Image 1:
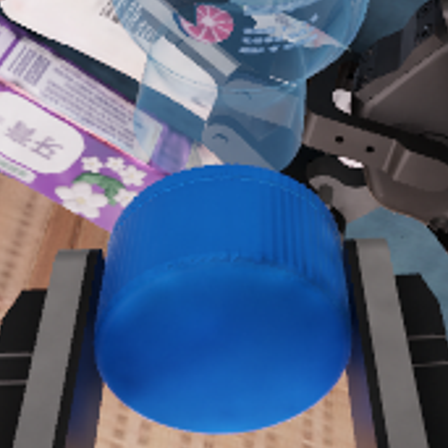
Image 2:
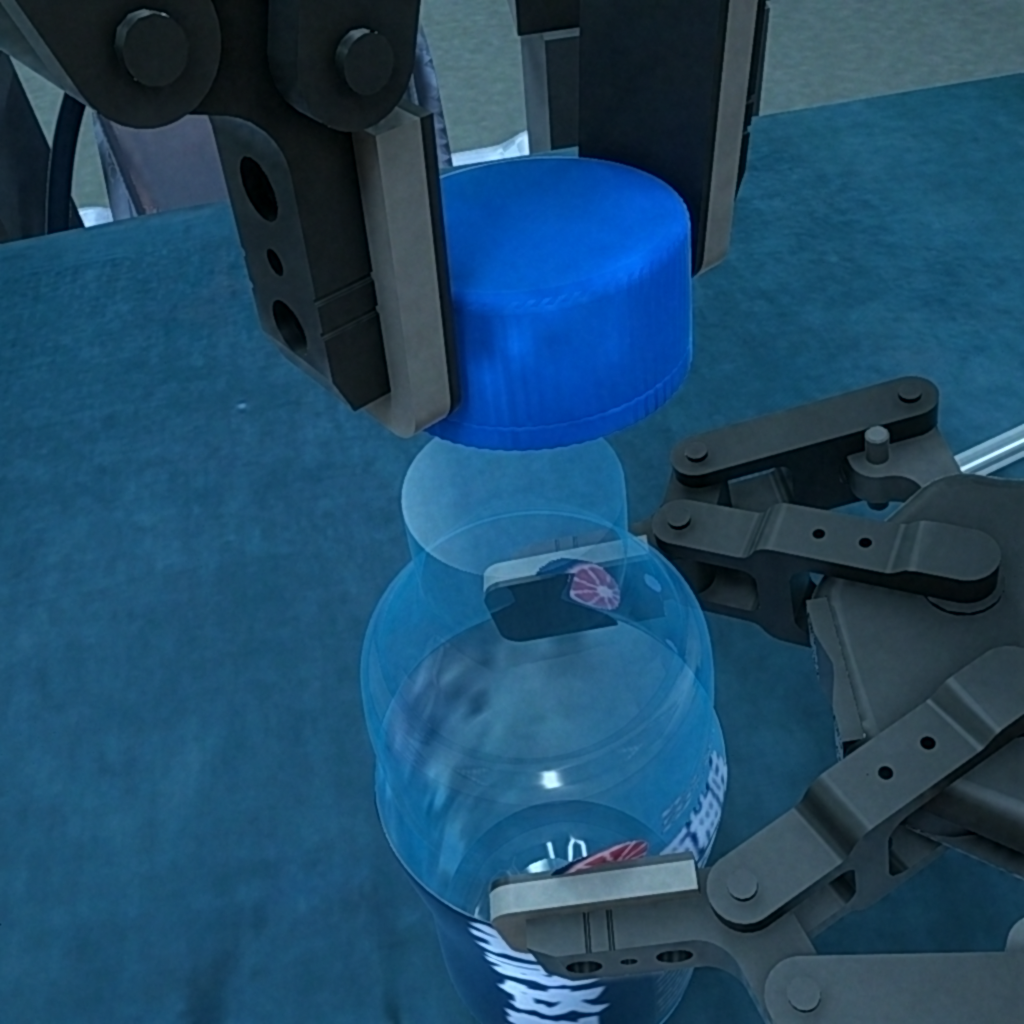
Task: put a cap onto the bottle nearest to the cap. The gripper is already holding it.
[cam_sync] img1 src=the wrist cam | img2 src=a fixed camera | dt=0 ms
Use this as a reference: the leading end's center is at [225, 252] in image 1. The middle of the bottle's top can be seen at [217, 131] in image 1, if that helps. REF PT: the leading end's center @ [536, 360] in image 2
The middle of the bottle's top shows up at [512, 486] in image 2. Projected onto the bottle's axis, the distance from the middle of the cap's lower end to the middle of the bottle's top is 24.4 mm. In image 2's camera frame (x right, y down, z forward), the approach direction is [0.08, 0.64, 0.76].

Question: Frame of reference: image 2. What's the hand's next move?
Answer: Swing the cap's rear end 10 degrees closer to the camera, pivoting on its leading end. Move the cap 5.1 mm left. Then slide it straight on.
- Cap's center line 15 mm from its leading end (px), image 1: [224, 327]
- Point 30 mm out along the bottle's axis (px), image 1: [197, 269]
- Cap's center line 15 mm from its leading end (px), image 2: [525, 257]
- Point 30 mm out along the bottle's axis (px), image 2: [494, 332]
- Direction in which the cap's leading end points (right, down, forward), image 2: [0.11, 0.77, 0.63]
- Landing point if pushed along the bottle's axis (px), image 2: [546, 483]
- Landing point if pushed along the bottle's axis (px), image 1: [238, 143]

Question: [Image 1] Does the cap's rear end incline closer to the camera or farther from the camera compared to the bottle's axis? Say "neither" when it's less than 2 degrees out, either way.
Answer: Closer

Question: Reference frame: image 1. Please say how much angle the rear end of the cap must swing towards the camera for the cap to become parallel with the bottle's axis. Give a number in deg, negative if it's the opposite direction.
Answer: -9

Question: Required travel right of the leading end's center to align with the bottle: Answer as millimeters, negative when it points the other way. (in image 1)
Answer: -4.4

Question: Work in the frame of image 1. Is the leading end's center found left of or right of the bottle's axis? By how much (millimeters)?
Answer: 4.4 mm right
